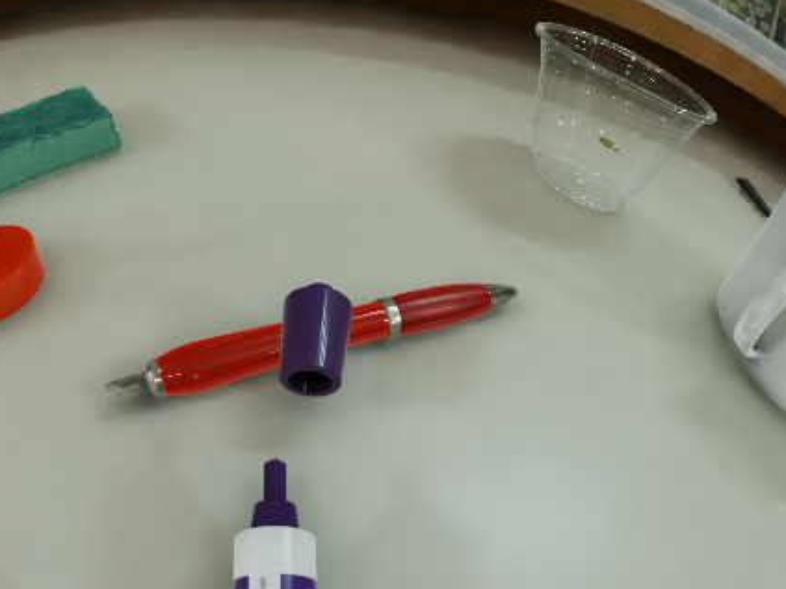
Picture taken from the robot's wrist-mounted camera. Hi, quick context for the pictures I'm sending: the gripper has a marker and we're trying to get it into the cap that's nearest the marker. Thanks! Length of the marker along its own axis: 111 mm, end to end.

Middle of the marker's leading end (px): [275, 457]
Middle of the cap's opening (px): [309, 382]
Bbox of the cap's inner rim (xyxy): [287, 370, 332, 393]
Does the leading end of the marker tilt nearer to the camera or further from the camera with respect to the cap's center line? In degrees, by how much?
5.9° further
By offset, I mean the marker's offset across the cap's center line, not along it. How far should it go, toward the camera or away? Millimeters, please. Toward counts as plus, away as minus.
-3.1 mm
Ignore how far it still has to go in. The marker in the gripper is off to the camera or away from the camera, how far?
To the camera, 3.1 mm.
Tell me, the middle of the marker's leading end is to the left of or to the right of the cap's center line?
Left
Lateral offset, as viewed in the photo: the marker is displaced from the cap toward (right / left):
Left
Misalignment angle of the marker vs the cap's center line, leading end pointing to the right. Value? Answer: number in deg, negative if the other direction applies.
-6.7
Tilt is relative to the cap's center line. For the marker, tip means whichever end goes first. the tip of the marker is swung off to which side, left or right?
left
